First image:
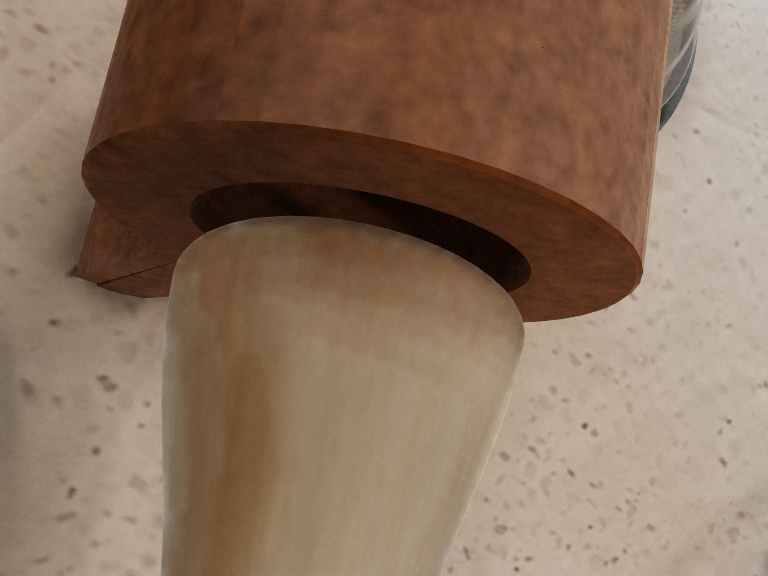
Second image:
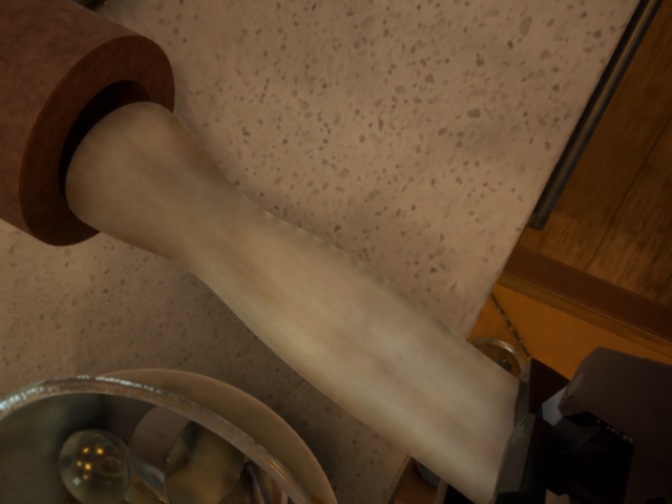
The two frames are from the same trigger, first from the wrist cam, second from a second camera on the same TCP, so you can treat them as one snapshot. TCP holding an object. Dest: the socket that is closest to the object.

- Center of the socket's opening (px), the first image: (359, 250)
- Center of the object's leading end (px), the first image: (351, 292)
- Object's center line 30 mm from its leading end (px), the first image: (306, 519)
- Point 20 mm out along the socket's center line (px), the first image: (332, 392)
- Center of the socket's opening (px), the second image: (109, 146)
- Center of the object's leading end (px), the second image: (119, 160)
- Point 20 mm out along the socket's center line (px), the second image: (160, 173)
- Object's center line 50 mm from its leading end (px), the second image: (233, 245)
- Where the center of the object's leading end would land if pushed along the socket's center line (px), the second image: (101, 151)
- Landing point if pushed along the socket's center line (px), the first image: (361, 242)
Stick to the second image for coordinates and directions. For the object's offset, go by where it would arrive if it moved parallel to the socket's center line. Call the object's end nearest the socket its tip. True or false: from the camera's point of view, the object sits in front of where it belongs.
True
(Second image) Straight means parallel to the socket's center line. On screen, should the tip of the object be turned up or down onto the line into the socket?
down
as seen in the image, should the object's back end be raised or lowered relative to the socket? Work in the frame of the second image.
it should be raised.
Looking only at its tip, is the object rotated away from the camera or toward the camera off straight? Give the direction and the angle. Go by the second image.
Away from the camera, 8°
